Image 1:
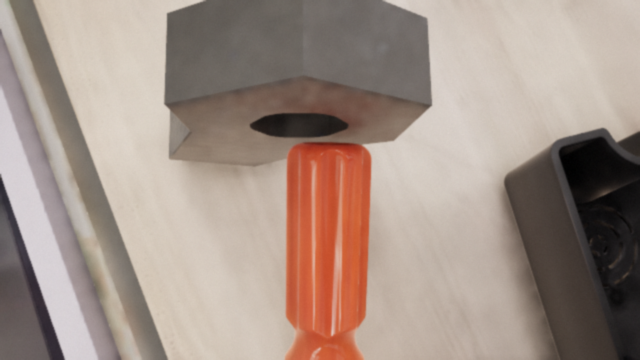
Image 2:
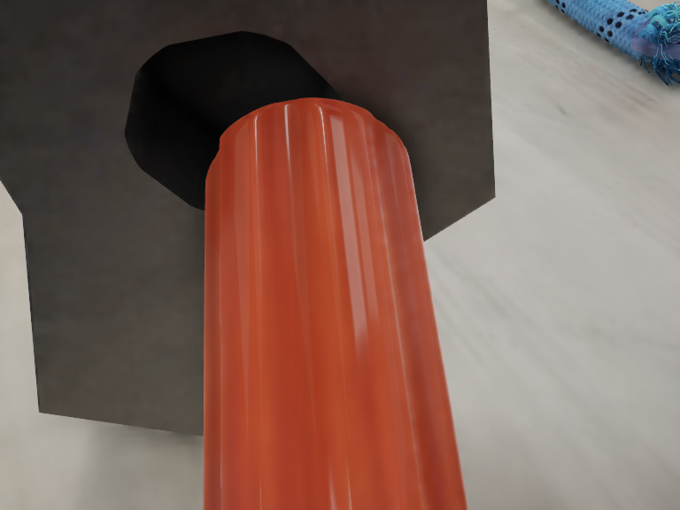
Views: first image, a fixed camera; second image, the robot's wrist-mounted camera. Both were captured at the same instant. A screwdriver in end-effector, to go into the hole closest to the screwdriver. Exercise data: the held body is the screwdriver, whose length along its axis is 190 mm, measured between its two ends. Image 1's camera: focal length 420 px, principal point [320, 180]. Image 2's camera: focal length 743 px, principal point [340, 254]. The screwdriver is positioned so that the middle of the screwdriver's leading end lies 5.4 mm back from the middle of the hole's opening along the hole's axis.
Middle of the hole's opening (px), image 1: [299, 126]
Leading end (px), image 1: [329, 143]
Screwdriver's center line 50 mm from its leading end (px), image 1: [326, 281]
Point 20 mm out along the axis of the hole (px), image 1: [300, 184]
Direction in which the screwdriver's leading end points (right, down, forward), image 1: [0.02, -0.99, -0.14]
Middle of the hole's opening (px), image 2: [236, 132]
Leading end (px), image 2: [306, 151]
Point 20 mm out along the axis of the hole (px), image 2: [229, 218]
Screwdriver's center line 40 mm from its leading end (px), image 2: [326, 412]
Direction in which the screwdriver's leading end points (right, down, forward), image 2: [-0.09, -0.86, 0.51]
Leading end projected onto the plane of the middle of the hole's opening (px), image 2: [305, 130]
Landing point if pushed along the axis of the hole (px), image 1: [329, 128]

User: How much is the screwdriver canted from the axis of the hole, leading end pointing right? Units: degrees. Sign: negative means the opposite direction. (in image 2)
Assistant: -3

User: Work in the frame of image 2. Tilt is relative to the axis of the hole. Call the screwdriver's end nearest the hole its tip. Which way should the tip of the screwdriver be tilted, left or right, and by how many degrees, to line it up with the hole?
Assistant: Right, 3 degrees

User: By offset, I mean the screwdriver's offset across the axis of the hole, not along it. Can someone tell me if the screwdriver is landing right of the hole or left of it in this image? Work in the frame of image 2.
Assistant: It's landing right of it.

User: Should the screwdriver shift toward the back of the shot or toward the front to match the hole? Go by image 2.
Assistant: Toward the back

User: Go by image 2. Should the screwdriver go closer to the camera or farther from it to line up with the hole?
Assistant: Farther

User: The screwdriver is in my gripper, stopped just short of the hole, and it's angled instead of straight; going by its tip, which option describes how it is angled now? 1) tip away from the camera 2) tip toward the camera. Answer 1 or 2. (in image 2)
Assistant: 2

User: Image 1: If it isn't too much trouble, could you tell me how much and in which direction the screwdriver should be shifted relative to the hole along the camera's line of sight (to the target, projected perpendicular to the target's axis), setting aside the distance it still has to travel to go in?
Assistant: 2.5 mm toward the camera

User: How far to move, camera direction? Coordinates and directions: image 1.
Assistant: 2.5 mm toward the camera.
